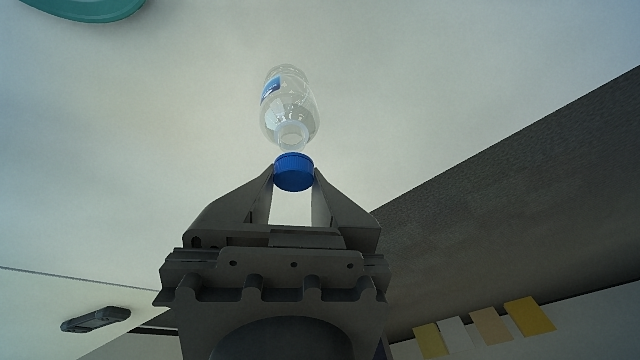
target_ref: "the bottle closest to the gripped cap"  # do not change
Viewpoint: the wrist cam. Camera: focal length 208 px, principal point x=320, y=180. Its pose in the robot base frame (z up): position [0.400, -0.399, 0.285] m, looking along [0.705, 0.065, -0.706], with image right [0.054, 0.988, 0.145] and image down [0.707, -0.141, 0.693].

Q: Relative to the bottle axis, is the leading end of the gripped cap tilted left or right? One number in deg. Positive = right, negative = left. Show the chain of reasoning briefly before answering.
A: Leading end at x=294, y=165
10 mm back along its center line: x=293, y=176
If it were straight, that would be at x=294, y=174
The difference has a component of 1.3 px left
At about 1.38 px/mm, that's 1.3 / 1.38 = 0.9 mm
Its tail end leans asin(0.9 / 10) = 5° that way, so its leading end points right
So: 5
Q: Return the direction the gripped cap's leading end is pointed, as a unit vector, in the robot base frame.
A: [-0.17, 0.10, -0.98]
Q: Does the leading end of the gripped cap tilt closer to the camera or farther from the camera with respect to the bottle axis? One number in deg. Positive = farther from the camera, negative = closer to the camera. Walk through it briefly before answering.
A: Leading end at x=294, y=165
10 mm back along its center line: x=293, y=176
If it were straight, that would be at x=294, y=174
The difference has a component of 1.8 px farther from the camera
At about 1.01 px/mm, that's 1.8 / 1.01 = 1.8 mm
Its tail end leans asin(1.8 / 10) = 10° that way, so its leading end points closer to the camera
So: -10
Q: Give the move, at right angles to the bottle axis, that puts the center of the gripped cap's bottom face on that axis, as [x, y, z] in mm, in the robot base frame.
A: [2.2, -0.1, 0.0]
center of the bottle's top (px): x=292, y=143
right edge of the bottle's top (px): x=306, y=142
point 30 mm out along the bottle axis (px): x=294, y=165
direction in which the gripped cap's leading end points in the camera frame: [-0.05, -0.82, 0.58]
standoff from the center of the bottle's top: 32.2 mm
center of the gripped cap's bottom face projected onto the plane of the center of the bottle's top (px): x=292, y=141
